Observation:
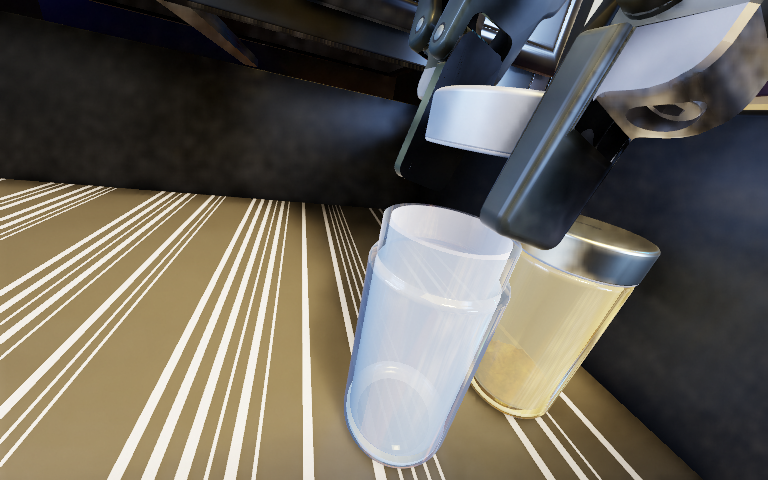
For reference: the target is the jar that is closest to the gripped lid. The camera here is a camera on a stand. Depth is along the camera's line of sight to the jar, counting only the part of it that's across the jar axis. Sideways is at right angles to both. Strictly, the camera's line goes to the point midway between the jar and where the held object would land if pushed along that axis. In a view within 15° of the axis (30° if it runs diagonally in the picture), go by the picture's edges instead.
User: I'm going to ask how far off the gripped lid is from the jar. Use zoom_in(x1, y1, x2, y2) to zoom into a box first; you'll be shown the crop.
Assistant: zoom_in(240, 60, 590, 410)
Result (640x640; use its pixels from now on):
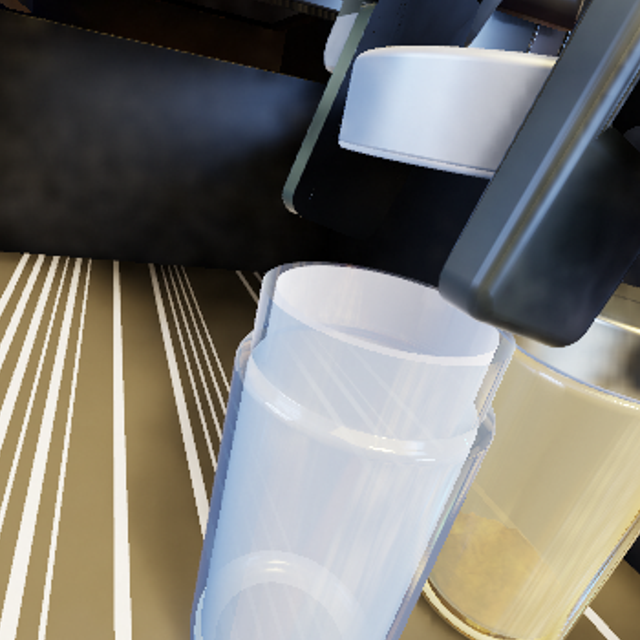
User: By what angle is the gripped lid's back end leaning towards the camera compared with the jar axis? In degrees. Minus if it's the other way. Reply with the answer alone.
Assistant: +1
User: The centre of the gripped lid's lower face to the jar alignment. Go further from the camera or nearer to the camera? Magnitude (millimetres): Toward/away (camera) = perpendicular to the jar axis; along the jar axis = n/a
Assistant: Nearer, 13 mm
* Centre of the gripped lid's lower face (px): (475, 168)
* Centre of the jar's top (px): (365, 365)
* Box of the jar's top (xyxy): [243, 312, 496, 447]
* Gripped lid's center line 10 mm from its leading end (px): (497, 99)
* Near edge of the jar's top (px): (337, 430)
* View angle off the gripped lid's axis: 88°
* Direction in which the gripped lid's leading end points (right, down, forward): [-0.15, 0.90, 0.42]
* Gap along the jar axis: 33 mm
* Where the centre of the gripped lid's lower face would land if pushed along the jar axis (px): (412, 349)
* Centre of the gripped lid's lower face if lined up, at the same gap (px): (427, 161)
